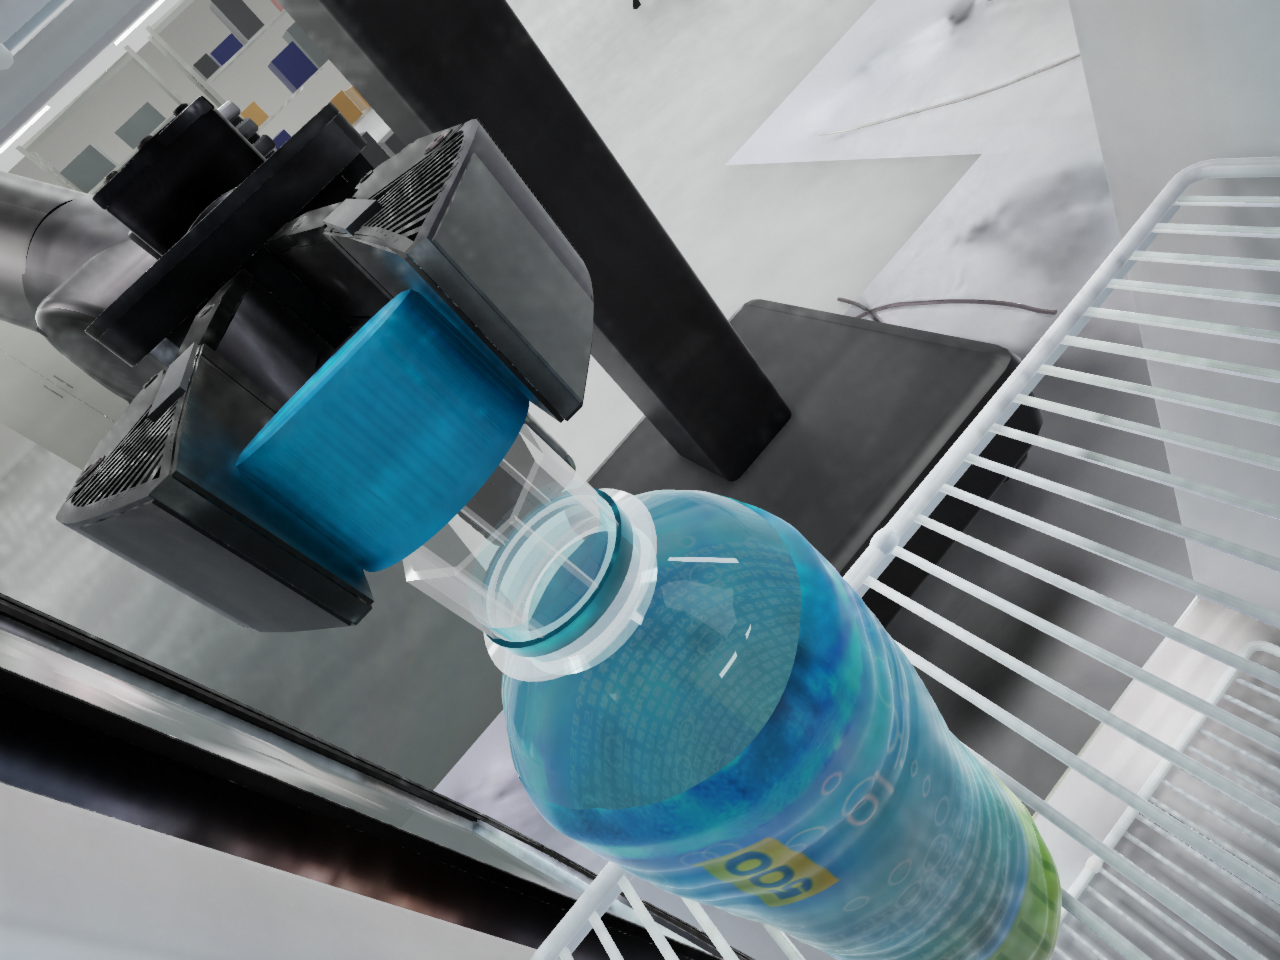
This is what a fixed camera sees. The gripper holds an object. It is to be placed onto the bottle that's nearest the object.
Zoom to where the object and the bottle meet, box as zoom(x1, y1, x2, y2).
zoom(220, 350, 550, 680)
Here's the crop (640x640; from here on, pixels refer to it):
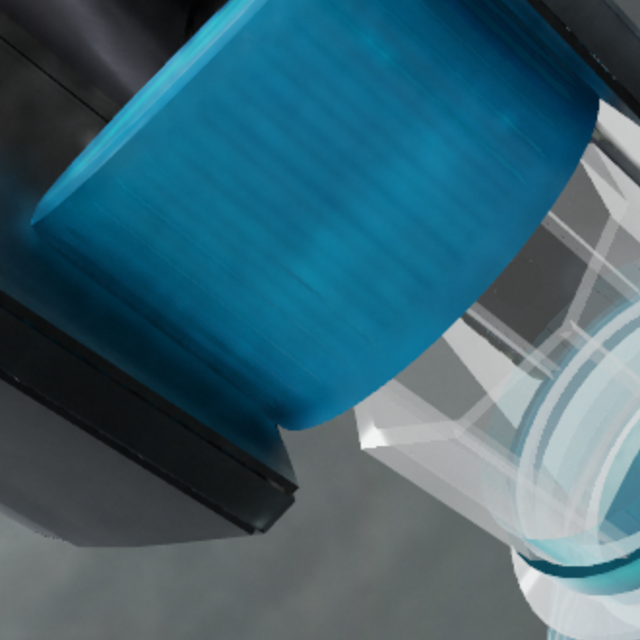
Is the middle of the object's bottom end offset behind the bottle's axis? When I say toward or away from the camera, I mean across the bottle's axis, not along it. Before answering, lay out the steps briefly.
Leading end at [437, 247], bottle at [480, 289]
Gap along the axis ≈ 2.8 mm
Pushed straight on, it lands at [466, 270]
Its miss has a component of 23.0 px away from the viewer
Scale that way ≈ 6.54 px/mm
Offset = 23.0 / 6.54 = 3.5 mm
Answer: yes
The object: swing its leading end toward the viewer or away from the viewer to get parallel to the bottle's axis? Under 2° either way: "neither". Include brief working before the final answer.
If it were straight, the object would be seen about 65° from end-on
It's seen about 76° from end-on
Its tail end leans 76 - 65 = 11° away from the viewer, so its leading end points toward the viewer
Answer: away
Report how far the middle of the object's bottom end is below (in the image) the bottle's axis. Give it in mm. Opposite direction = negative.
-0.4
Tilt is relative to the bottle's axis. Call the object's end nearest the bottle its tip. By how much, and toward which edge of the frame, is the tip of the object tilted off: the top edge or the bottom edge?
2° toward the bottom edge
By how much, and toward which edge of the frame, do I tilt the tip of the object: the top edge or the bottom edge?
2° toward the top edge
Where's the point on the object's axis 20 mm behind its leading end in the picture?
[203, 43]
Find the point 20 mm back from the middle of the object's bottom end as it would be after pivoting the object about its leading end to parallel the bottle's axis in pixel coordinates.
[202, 57]
